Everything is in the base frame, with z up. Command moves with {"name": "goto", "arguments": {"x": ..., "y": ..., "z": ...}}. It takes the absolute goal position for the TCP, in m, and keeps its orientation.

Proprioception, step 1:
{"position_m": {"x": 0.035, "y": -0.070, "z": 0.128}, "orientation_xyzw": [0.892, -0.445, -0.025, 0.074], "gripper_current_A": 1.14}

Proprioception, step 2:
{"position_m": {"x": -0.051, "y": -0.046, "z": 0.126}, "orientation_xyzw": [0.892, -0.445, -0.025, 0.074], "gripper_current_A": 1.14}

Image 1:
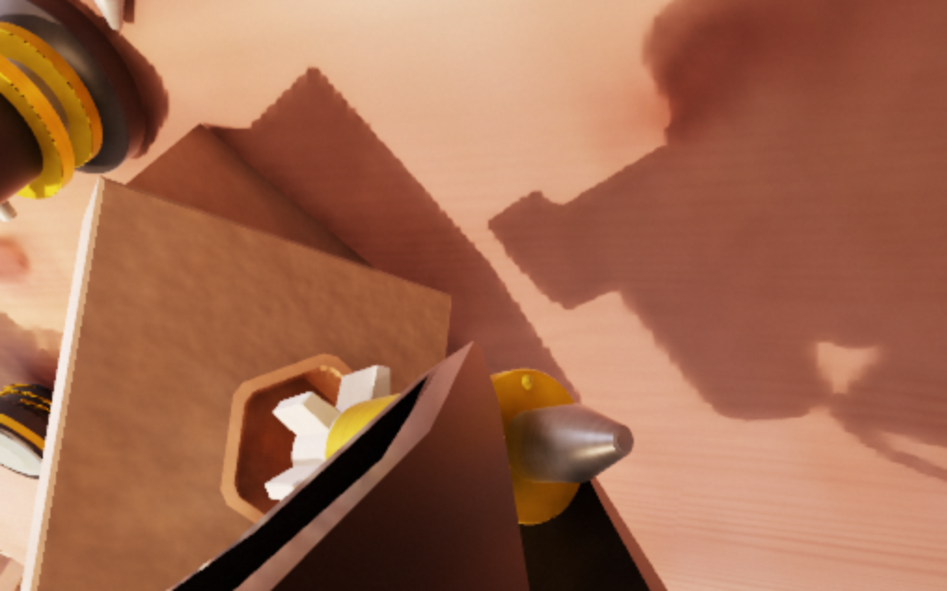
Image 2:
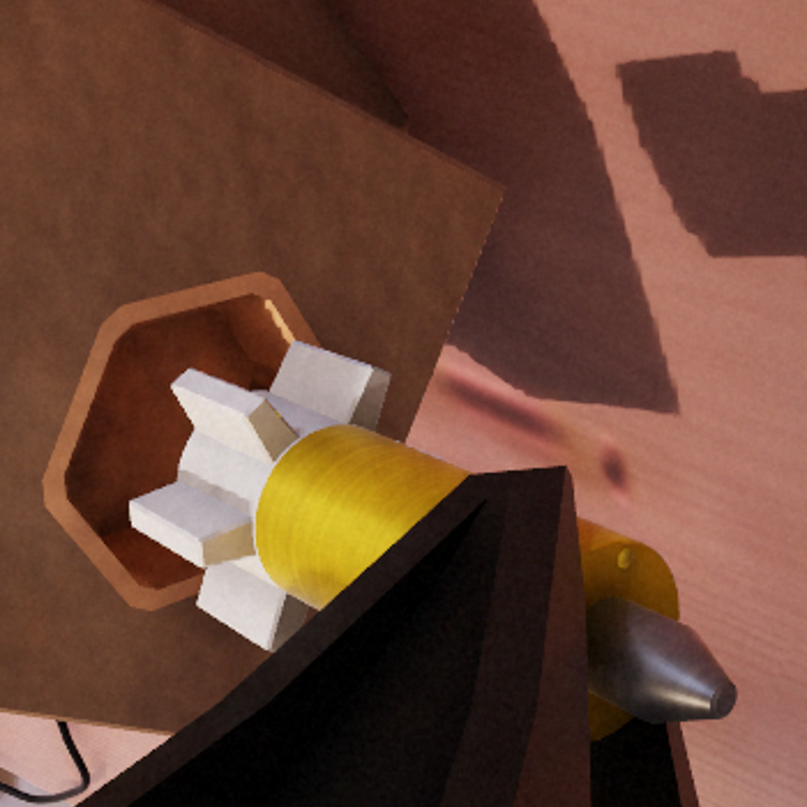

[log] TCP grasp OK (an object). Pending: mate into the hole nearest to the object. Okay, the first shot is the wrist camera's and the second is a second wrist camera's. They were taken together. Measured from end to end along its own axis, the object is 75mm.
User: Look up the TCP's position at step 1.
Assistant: {"x": 0.035, "y": -0.070, "z": 0.128}

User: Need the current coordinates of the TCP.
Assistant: {"x": -0.051, "y": -0.046, "z": 0.126}
